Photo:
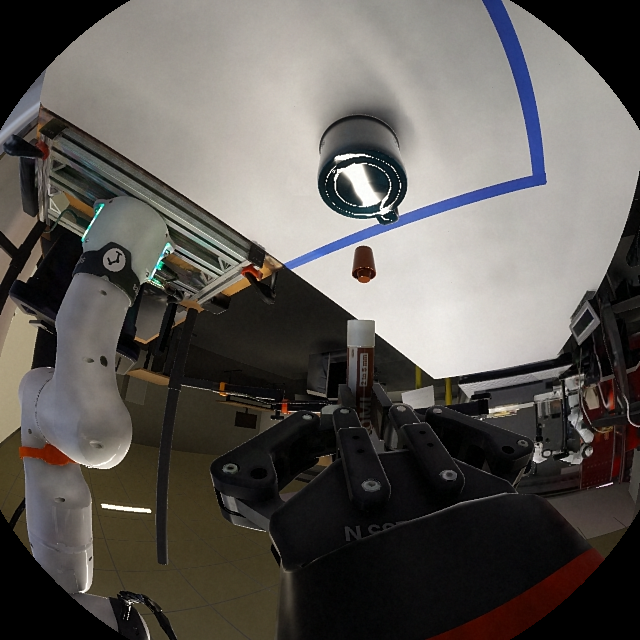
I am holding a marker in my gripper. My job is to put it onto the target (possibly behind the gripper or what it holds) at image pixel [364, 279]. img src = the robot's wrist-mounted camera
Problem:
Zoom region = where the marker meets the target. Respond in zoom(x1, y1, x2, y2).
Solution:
zoom(290, 230, 450, 390)
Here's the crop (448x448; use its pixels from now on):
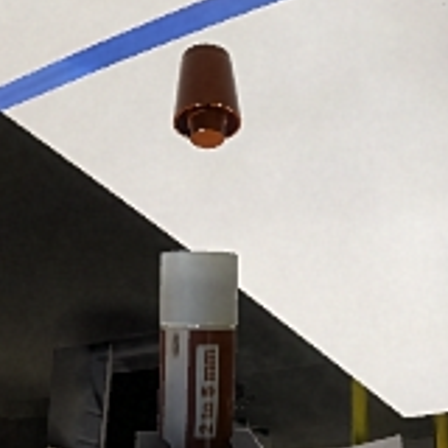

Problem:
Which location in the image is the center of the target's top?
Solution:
(207, 139)

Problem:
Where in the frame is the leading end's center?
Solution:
(199, 253)

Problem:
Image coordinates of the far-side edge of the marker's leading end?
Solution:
(199, 256)

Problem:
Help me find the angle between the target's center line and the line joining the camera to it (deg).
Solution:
56.0

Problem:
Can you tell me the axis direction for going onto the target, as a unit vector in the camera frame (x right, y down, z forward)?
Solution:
[0.08, -0.91, 0.42]

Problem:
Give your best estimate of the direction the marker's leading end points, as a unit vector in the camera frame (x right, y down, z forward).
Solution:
[0.02, -1.00, 0.07]

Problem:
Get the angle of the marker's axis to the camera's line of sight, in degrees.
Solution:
85.9

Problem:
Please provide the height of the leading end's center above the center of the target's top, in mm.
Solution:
38

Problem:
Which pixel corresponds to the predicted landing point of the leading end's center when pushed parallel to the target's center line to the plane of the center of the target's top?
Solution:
(199, 120)

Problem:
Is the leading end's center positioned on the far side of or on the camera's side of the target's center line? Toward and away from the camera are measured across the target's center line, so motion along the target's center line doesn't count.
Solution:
camera's side

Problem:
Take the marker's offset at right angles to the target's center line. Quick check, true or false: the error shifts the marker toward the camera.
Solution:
True

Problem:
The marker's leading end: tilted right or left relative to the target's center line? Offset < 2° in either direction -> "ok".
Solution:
ok

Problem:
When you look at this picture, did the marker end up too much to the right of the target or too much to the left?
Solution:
left

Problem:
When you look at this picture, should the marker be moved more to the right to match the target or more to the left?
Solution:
right

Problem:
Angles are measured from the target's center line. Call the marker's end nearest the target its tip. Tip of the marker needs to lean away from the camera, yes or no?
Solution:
Yes
